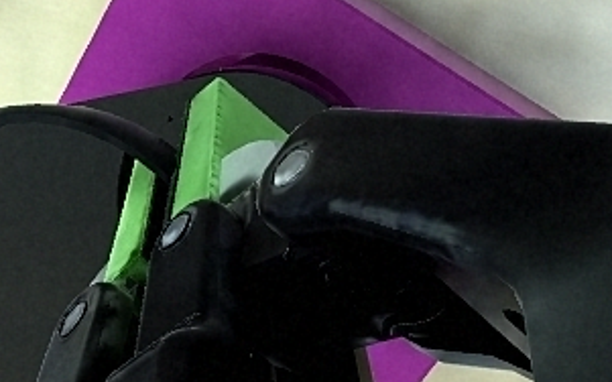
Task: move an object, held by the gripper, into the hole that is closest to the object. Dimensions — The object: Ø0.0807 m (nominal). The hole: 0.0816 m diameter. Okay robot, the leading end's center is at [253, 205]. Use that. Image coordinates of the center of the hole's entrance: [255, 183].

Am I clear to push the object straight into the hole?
No. Shift the object 0.62 cm left and 0.20 cm toward the top of the picture. Then guide it straight in.

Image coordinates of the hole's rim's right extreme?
[386, 196]

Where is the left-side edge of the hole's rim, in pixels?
[140, 173]

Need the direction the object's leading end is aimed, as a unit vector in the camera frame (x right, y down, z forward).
[0.38, -0.08, 0.92]

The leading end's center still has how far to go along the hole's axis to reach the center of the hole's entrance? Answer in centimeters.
1.77 cm

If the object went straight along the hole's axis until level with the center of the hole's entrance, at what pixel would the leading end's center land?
[273, 192]

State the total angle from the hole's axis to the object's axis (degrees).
0
